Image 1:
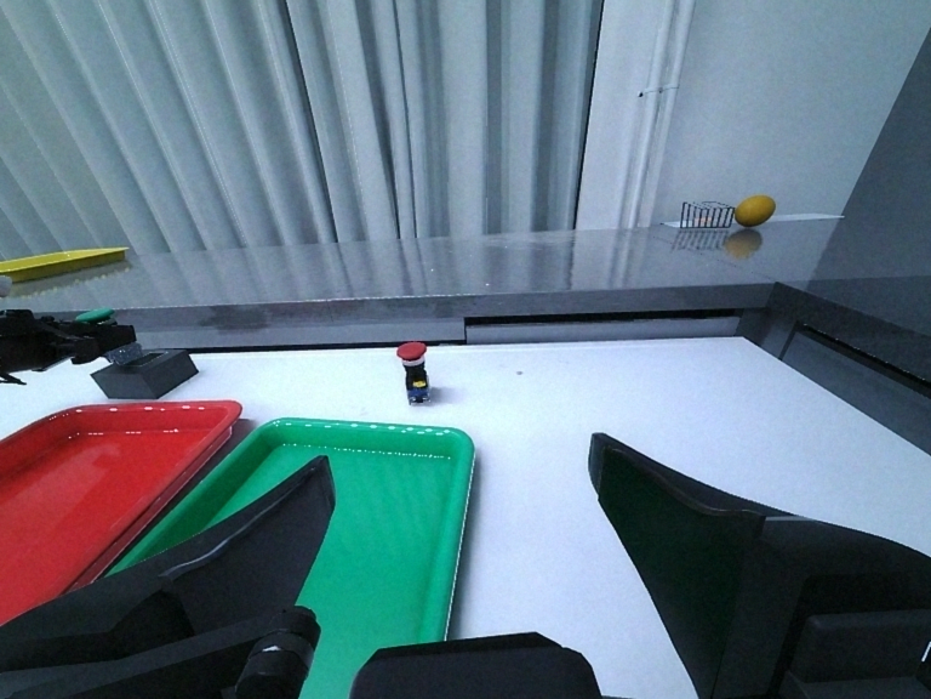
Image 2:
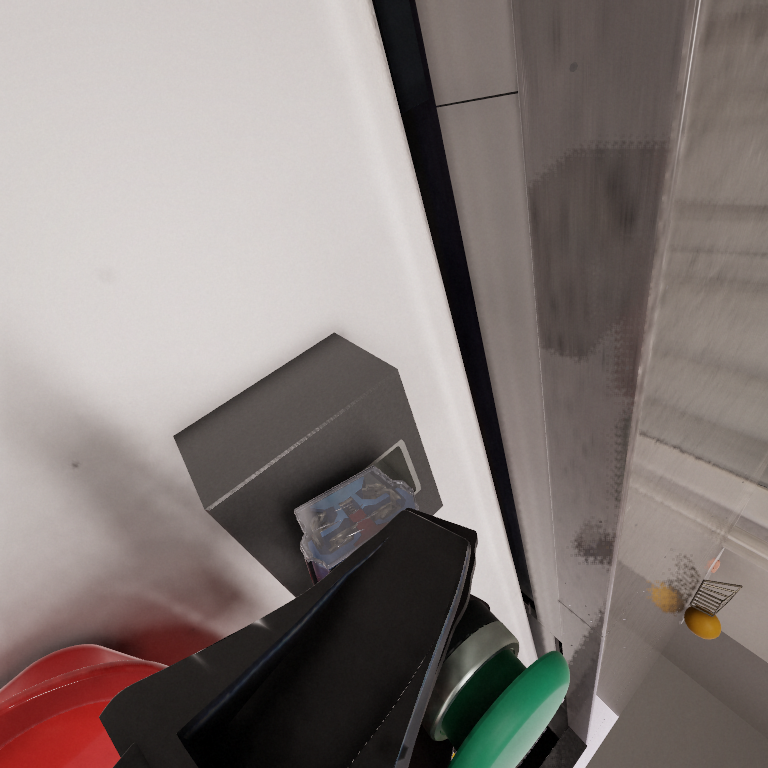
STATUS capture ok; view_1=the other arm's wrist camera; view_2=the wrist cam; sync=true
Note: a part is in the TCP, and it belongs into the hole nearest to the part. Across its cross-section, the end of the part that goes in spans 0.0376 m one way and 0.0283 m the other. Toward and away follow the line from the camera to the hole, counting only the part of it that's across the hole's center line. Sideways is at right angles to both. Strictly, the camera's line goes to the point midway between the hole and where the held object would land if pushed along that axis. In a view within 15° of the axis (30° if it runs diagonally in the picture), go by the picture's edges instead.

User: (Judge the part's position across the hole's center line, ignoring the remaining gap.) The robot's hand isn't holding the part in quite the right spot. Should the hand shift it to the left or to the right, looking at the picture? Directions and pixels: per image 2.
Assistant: It should shift it to the right.

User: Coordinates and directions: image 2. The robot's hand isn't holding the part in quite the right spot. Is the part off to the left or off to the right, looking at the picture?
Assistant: It's off to the left.

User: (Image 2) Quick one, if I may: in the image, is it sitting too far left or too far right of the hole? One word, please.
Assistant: left

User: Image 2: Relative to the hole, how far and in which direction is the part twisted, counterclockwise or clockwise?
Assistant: It's twisted 13° clockwise.

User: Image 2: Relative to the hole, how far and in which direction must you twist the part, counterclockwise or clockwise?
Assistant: Twist it 13° counterclockwise.

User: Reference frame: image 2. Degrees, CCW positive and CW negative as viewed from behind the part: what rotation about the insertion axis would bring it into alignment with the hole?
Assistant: 13°

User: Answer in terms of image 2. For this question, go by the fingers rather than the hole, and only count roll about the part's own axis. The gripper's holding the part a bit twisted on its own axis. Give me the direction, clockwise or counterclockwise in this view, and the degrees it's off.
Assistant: Clockwise, 9°

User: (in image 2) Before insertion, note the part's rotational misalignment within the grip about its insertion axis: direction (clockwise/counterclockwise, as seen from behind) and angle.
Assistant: Clockwise, 9°

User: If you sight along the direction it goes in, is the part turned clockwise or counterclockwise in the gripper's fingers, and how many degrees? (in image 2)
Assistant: Clockwise, 9 degrees

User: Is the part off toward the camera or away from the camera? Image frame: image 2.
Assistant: toward the camera

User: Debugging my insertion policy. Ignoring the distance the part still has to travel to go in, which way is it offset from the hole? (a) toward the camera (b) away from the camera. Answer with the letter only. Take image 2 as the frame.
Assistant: a
